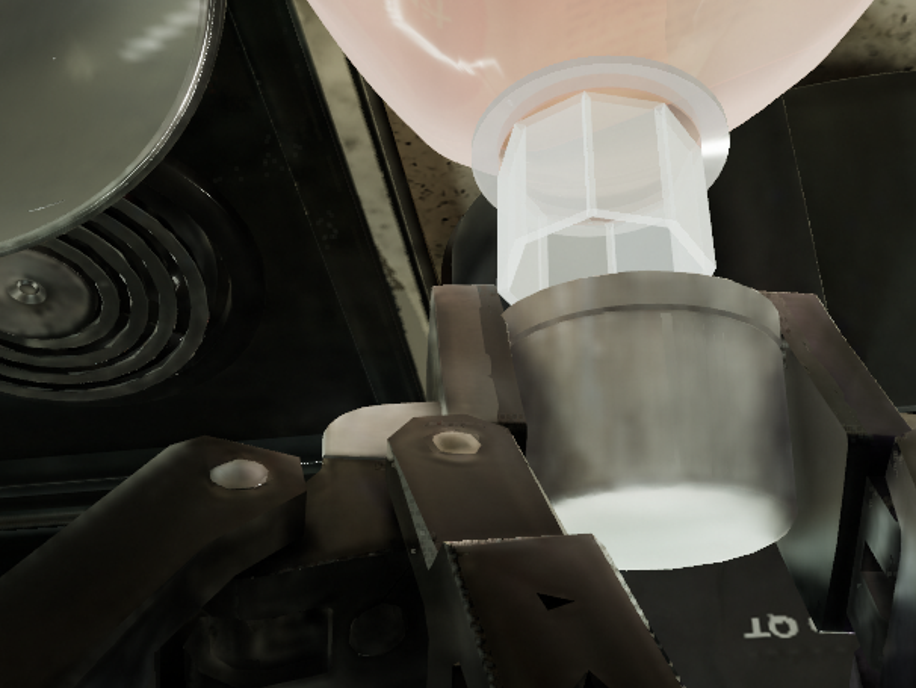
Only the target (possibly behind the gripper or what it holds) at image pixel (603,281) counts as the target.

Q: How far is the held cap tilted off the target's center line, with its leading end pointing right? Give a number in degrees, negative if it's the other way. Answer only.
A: -0.3
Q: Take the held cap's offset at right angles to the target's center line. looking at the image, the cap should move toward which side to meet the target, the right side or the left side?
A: the left side
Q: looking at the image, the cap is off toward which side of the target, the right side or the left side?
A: the right side
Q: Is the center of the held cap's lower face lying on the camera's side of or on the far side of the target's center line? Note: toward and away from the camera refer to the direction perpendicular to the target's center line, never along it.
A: Camera's side
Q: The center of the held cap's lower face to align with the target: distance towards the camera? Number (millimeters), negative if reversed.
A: -8
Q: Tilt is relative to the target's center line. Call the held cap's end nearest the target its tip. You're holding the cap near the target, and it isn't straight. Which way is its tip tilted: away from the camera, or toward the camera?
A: toward
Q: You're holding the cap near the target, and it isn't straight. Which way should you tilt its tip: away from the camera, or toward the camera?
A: away
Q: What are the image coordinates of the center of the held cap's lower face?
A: [631, 329]
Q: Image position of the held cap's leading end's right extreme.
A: [778, 319]
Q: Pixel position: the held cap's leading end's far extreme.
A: [634, 385]
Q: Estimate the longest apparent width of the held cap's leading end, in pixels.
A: 289
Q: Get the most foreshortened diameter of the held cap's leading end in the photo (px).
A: 119
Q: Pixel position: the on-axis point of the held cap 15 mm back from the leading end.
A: [642, 457]
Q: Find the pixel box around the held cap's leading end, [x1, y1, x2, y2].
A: [490, 264, 778, 385]
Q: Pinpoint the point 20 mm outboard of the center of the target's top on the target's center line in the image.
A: [612, 417]
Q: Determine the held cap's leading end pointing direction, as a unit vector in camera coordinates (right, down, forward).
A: [0.00, -0.88, 0.48]
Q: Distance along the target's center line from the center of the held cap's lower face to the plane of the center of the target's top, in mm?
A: 14 mm
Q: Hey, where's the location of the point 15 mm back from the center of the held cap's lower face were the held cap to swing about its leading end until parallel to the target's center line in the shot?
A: [641, 443]
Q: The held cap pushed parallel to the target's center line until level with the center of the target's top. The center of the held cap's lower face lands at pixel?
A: [624, 235]
